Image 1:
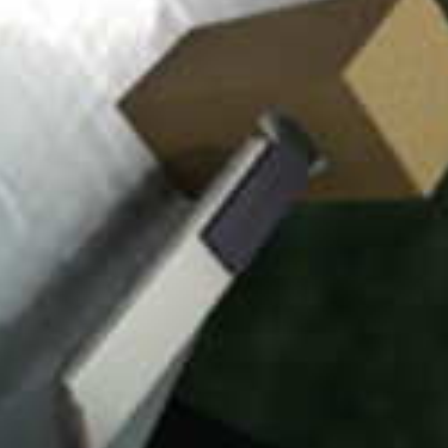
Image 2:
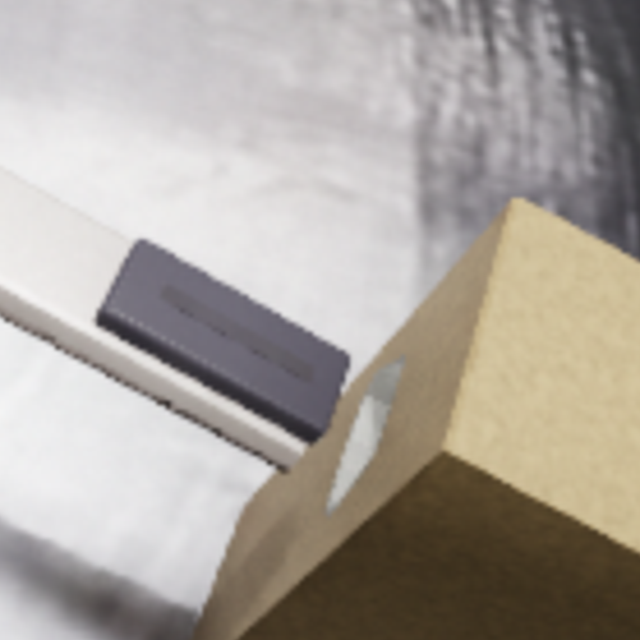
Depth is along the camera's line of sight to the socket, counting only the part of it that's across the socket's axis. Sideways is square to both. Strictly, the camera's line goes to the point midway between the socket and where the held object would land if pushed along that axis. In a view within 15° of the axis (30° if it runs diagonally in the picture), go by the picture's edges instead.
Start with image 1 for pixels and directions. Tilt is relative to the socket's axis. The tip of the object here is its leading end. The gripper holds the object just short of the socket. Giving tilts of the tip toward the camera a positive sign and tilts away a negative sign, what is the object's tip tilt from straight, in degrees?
-3°
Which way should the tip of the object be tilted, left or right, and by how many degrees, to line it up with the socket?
Right, 2 degrees
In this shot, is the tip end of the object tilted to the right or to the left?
It's tilted to the left.
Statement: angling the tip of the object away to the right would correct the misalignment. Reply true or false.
true
